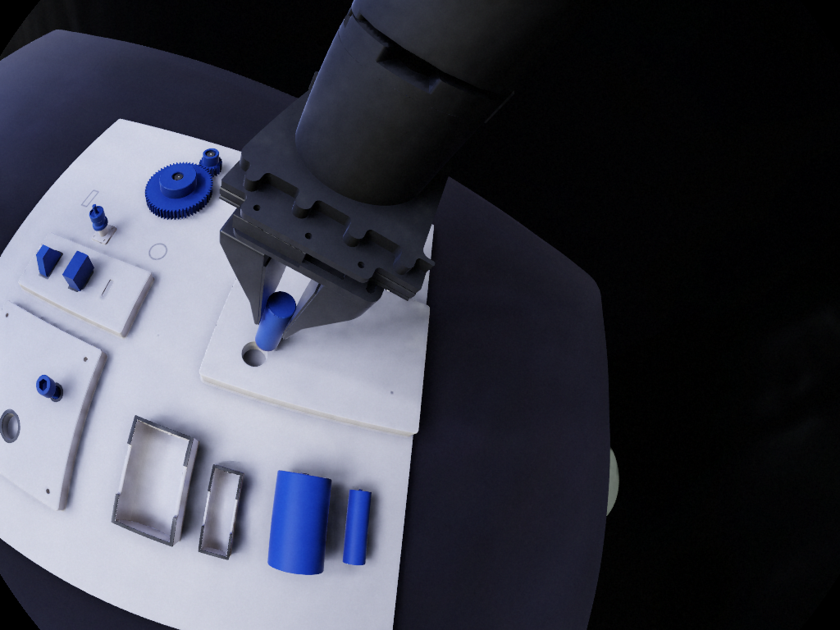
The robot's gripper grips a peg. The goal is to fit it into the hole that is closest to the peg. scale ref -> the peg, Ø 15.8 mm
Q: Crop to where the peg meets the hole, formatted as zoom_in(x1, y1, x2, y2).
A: zoom_in(210, 290, 310, 390)
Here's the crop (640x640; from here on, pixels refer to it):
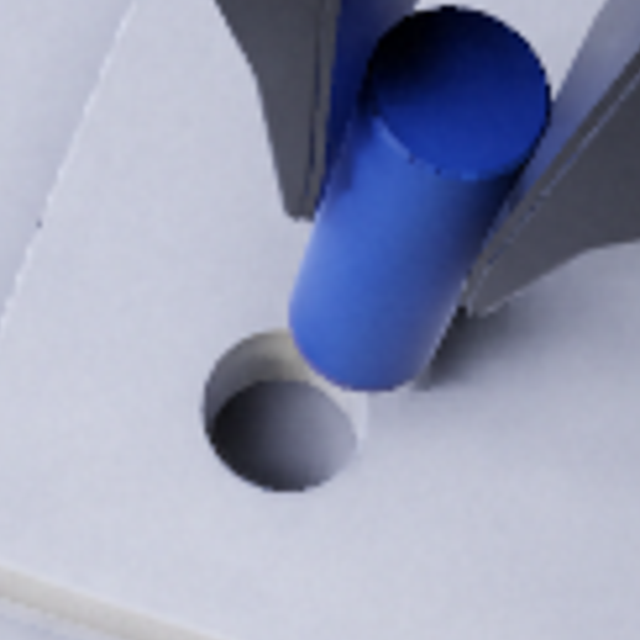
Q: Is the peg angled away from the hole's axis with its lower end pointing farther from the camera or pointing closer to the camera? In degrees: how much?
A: 0.9 degrees closer
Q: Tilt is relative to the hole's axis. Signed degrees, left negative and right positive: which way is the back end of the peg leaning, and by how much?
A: +5.8°
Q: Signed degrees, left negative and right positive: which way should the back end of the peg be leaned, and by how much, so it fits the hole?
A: -5.8°
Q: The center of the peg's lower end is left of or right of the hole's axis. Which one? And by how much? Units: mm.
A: 7.2 mm right
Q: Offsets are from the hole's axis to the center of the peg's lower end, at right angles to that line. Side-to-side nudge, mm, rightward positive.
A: -7.2 mm
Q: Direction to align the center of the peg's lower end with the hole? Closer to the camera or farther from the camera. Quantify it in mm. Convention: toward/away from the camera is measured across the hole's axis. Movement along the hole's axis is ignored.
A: 8.9 mm closer
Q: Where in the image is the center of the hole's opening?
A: x=284, y=409
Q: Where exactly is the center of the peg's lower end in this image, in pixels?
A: x=363, y=320
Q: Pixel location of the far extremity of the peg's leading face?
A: x=371, y=247
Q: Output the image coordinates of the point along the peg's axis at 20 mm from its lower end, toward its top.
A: x=397, y=237
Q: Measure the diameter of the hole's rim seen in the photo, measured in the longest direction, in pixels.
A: 164
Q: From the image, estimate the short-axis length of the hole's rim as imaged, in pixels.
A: 159
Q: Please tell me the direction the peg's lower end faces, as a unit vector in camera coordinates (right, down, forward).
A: [-0.53, 0.44, 0.72]
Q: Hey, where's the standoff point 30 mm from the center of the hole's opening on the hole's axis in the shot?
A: x=291, y=291
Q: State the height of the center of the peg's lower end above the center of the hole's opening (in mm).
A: 4.0
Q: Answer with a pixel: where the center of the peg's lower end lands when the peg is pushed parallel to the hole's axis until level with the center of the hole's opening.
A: x=361, y=335
